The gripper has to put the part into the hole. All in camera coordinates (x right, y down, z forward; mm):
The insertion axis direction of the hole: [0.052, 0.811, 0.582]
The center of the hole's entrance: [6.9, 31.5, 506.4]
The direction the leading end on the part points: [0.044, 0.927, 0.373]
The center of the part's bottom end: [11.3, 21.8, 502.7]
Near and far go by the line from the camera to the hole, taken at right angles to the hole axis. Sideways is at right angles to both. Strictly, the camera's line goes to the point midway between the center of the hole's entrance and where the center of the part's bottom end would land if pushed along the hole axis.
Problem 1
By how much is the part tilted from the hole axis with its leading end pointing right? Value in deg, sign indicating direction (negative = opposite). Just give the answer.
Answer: -0.6
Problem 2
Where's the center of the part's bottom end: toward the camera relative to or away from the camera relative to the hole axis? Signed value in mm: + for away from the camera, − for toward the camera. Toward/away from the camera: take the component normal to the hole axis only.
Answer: +2.6
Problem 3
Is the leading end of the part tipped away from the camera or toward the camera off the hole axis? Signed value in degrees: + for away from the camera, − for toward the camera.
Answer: -13.7
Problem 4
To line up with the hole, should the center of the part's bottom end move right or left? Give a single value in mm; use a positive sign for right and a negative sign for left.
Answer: -5.0
